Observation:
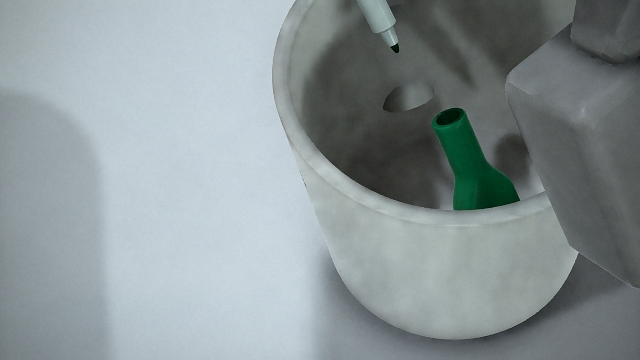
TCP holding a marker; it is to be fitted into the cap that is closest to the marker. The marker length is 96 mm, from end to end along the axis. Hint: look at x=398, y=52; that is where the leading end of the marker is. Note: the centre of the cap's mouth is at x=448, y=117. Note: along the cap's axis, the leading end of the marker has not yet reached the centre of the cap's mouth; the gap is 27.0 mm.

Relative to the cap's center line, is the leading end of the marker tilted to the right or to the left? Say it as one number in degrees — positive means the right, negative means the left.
2.9

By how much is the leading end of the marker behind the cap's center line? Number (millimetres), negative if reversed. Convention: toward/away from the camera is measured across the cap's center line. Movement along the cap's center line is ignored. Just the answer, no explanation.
-4.1

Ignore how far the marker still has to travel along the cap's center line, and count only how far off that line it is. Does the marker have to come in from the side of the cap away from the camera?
No

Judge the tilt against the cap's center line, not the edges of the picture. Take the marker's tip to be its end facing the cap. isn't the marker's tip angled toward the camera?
yes
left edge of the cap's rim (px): x=436, y=122
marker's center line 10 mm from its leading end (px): x=381, y=21
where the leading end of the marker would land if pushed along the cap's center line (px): x=433, y=132
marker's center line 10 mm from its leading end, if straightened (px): x=384, y=22
